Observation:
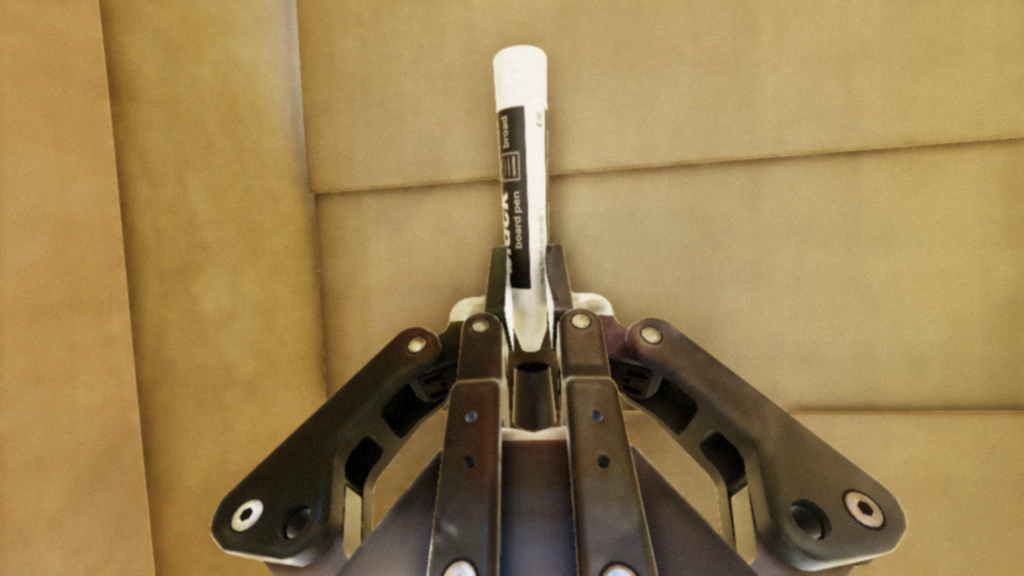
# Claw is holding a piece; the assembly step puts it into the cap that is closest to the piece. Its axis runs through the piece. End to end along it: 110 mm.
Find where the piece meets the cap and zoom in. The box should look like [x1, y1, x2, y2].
[460, 220, 630, 390]
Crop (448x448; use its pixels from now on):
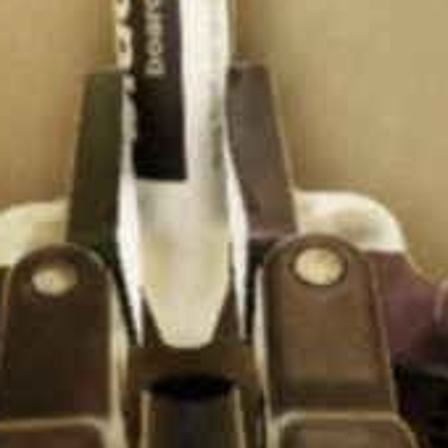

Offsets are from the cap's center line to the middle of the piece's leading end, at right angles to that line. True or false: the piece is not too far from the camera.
False

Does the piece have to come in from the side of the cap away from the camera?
Yes

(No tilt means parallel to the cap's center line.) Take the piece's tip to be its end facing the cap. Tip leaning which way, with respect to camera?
Away from the camera.

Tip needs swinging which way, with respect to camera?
Toward the camera.
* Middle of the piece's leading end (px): [186, 336]
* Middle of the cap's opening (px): [190, 389]
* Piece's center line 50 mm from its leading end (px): [174, 28]
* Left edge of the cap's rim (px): [145, 390]
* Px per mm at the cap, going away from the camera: 1.8
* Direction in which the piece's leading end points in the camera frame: [0.05, 0.97, 0.25]
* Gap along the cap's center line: 0.0076 m
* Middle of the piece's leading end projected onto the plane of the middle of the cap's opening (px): [188, 382]
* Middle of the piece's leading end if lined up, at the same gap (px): [188, 342]
